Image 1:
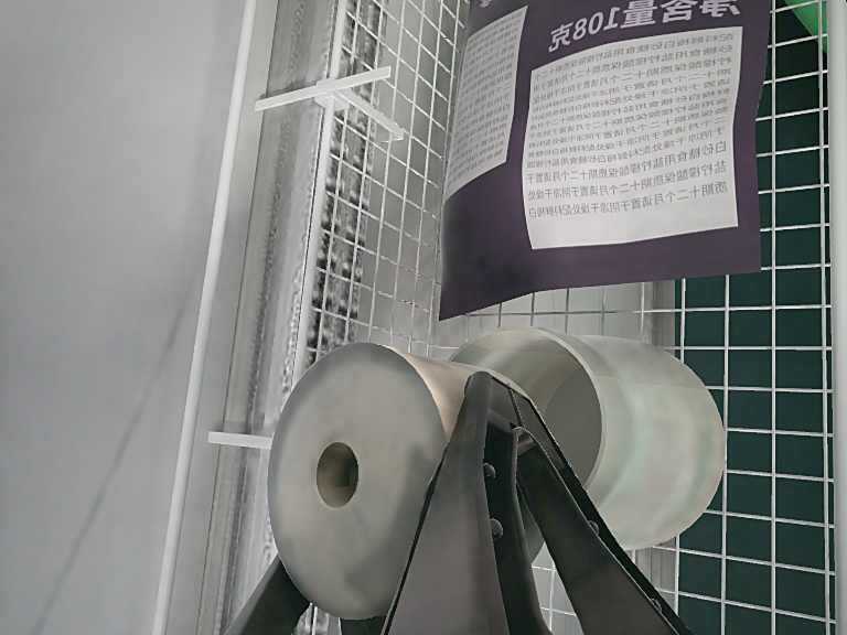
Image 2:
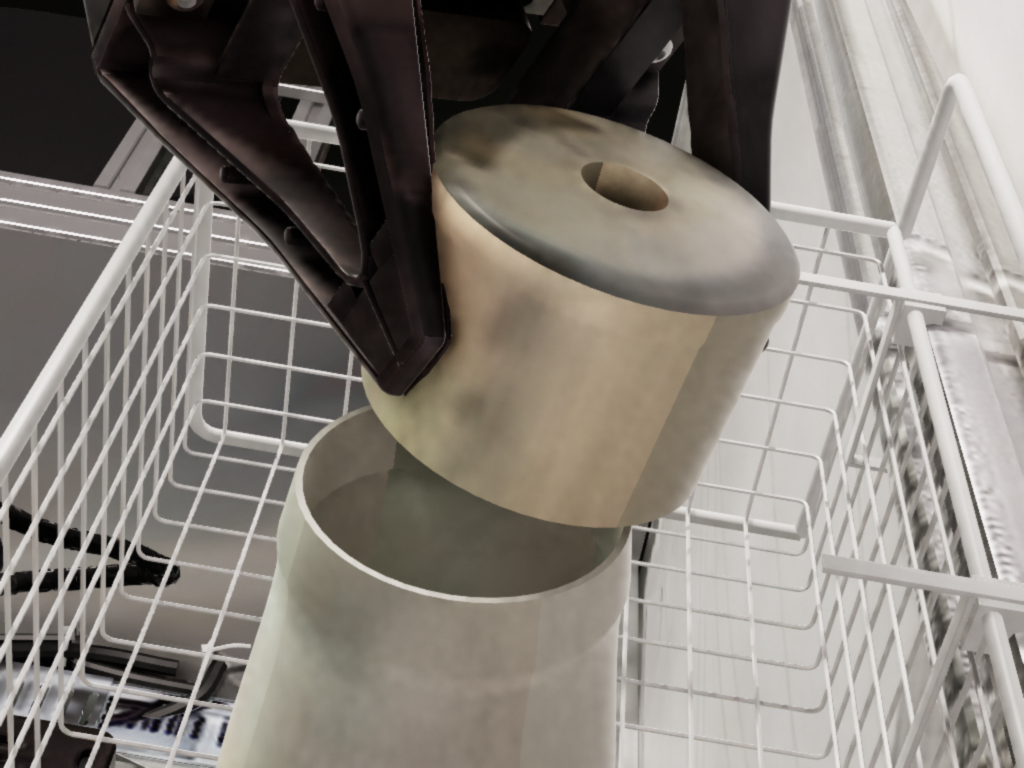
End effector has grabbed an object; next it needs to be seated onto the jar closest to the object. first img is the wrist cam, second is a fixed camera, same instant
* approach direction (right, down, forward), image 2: [-0.16, 0.83, 0.53]
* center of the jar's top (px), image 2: (466, 489)
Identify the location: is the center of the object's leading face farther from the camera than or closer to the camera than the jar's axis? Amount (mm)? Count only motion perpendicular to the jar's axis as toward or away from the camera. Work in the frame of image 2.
13 mm farther
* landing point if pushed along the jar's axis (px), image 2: (525, 446)
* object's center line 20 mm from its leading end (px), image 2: (582, 290)
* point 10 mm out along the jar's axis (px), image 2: (477, 429)
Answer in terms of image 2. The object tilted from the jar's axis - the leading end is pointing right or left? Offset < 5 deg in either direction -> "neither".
left
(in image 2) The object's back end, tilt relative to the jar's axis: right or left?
right
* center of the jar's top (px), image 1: (507, 424)
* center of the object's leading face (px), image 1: (460, 477)
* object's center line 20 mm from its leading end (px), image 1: (397, 475)
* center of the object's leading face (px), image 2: (533, 409)
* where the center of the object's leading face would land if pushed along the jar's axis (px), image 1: (475, 477)
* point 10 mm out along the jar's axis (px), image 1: (486, 421)
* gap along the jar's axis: 7 mm
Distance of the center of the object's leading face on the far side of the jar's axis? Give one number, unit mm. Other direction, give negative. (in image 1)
+7
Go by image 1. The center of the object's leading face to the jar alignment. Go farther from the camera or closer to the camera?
closer
